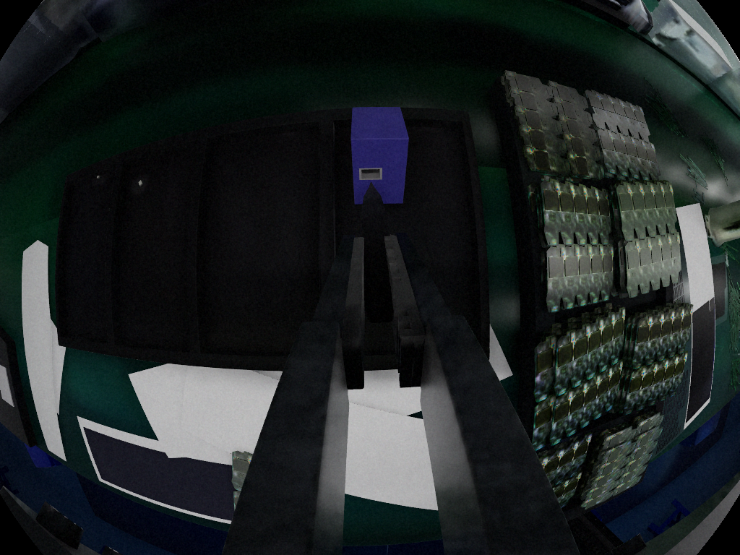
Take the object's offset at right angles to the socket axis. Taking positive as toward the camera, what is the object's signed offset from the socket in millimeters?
-2.8 mm

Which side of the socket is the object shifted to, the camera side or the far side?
The far side, 2.8 mm.

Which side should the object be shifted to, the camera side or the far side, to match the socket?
The camera side, 2.8 mm.

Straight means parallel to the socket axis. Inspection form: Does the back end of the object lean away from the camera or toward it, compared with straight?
The back end leans 24° toward the camera.

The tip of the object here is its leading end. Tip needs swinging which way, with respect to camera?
Toward the camera.
